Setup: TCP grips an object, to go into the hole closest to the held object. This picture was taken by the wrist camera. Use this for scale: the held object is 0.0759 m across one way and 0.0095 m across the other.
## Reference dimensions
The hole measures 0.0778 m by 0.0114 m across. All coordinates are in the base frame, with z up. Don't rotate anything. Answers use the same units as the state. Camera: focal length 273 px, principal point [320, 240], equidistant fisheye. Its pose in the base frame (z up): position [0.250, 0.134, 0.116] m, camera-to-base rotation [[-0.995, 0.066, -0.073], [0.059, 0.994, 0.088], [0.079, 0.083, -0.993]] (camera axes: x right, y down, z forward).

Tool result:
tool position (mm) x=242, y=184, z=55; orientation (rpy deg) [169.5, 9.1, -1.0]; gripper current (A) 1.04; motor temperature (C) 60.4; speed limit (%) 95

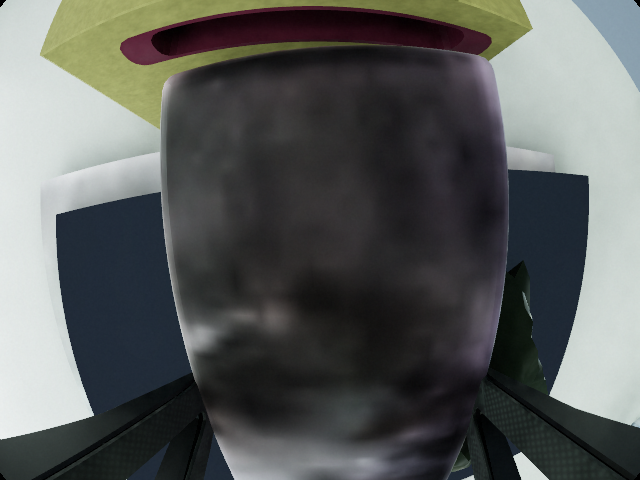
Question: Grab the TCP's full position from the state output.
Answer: x=242, y=184, z=55
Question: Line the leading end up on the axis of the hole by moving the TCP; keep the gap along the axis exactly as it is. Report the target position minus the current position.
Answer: x=2, y=0, z=-2
